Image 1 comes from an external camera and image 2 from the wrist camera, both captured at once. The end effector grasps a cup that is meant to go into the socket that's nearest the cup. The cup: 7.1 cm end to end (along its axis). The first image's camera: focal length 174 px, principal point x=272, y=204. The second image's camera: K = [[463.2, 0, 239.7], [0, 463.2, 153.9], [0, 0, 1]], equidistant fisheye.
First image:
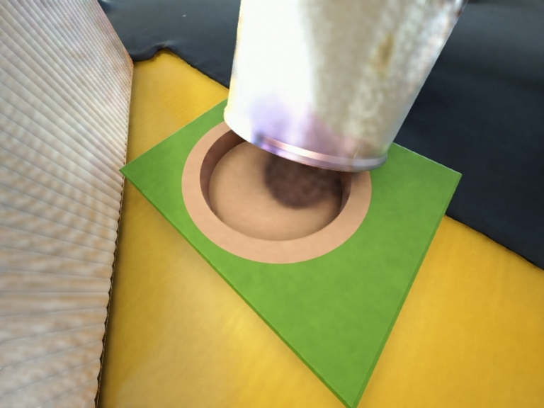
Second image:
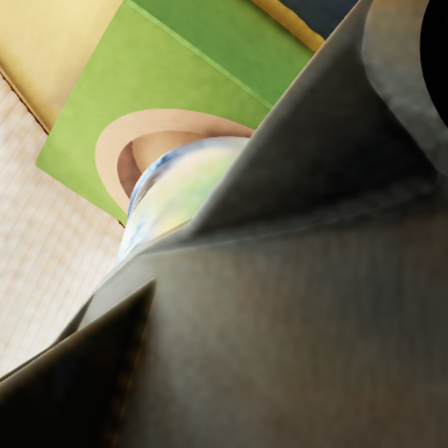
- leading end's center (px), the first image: x=303, y=131
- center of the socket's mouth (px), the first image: x=274, y=168
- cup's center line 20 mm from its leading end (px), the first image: x=321, y=72
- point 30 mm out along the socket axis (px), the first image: x=272, y=107
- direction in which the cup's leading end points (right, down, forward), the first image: [-0.20, 0.75, 0.63]
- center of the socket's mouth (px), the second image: x=214, y=206
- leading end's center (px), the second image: x=237, y=236
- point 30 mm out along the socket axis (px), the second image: x=183, y=285
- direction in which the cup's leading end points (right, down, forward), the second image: [0.06, -0.44, 0.90]
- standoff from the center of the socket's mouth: 14 mm
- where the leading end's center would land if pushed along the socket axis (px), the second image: x=249, y=199
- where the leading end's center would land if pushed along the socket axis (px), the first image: x=299, y=154
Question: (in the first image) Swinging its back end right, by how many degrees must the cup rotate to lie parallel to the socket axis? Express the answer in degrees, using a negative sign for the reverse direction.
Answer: -11
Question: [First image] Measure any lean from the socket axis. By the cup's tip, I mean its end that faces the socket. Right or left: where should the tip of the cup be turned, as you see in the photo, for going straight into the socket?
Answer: right
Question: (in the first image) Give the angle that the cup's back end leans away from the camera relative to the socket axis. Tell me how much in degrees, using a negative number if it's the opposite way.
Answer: 24
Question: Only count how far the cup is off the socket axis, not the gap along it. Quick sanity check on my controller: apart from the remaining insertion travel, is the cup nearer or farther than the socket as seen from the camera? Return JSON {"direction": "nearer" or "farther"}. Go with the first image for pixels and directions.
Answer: {"direction": "farther"}
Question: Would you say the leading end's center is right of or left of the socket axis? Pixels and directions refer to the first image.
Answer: right
